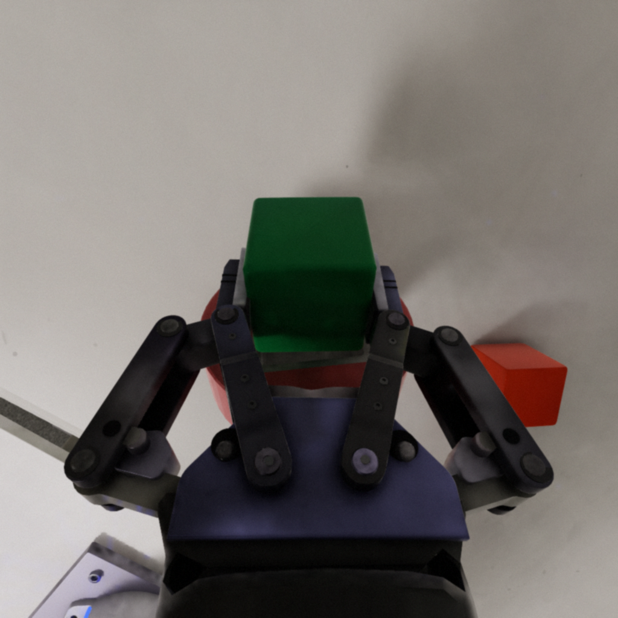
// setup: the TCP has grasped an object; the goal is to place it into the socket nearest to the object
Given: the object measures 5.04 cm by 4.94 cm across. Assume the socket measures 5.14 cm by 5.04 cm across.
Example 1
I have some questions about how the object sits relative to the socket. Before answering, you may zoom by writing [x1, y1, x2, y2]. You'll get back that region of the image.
[170, 180, 420, 430]
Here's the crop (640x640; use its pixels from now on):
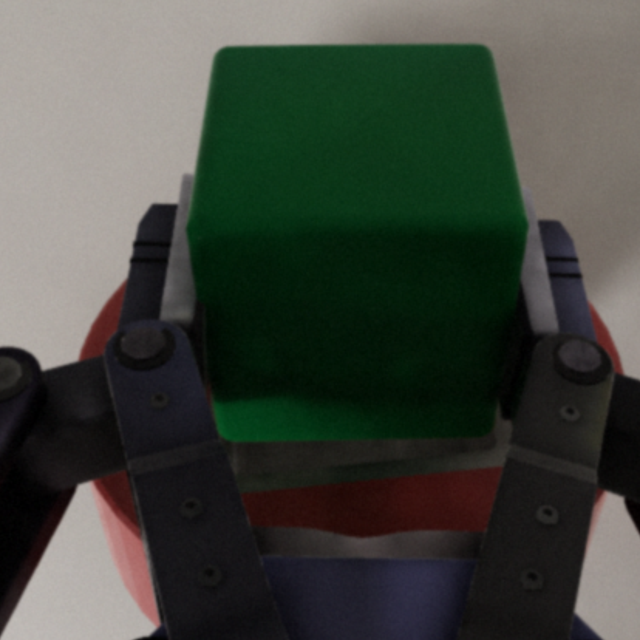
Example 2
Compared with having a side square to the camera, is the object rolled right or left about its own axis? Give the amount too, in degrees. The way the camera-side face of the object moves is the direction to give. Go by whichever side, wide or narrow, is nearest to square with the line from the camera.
right, 1 degree
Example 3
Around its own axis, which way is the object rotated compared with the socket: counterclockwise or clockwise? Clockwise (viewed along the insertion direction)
clockwise
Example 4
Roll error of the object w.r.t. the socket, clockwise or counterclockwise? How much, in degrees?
clockwise, 7 degrees
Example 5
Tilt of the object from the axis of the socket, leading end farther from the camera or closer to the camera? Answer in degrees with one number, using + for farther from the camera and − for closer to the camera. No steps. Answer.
1
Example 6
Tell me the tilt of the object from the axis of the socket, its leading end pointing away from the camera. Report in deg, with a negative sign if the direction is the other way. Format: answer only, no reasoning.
1
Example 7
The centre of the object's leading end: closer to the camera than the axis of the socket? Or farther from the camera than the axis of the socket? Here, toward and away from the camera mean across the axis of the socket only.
closer
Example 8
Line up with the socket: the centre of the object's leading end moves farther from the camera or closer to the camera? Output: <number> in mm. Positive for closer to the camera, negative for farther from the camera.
-4.4
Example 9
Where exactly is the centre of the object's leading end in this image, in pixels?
x=354, y=341
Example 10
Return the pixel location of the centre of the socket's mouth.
x=351, y=362
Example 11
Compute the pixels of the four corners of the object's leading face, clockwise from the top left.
x=237, y=256, x=467, y=254, x=495, y=443, x=218, y=446
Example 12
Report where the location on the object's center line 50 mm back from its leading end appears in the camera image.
x=355, y=125
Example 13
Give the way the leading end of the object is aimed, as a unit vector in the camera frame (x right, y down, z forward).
[0.00, 0.69, 0.72]
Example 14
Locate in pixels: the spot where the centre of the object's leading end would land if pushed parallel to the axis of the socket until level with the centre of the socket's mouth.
x=353, y=378
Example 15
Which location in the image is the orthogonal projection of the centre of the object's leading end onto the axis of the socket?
x=352, y=325
